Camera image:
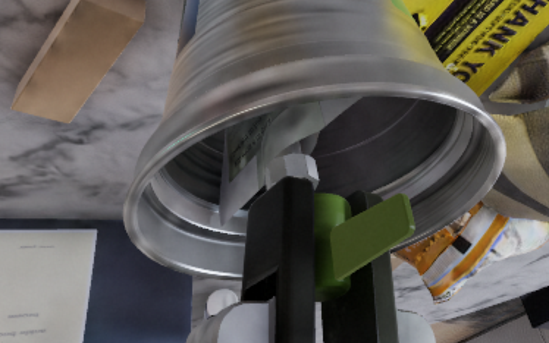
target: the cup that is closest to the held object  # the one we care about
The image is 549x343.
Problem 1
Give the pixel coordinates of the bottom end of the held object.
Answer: (313,204)

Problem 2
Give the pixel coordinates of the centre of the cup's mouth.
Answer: (330,204)

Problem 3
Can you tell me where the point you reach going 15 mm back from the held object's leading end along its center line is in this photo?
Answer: (319,263)

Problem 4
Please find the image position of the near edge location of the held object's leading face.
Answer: (310,189)

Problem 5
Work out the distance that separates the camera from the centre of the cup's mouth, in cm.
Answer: 14.1 cm

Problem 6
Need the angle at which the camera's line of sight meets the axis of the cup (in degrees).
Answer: 63

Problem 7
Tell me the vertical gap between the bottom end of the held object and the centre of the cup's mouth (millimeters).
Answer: 2.1

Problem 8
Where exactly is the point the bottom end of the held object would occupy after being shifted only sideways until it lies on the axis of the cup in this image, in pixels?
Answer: (332,211)

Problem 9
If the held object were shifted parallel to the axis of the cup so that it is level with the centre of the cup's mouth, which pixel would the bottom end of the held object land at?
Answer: (312,197)

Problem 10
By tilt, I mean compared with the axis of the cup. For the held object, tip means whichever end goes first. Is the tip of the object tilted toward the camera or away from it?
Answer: toward

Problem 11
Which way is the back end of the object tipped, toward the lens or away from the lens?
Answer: Away from the lens

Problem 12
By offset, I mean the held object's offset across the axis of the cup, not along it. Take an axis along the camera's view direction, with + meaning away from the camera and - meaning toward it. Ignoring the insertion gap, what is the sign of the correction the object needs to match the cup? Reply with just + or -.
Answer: +

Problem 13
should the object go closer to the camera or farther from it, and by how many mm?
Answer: farther from the camera, 6.2 mm

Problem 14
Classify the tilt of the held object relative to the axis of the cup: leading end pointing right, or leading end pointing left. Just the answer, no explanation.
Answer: right

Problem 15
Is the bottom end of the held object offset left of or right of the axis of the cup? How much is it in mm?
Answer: 4.2 mm left
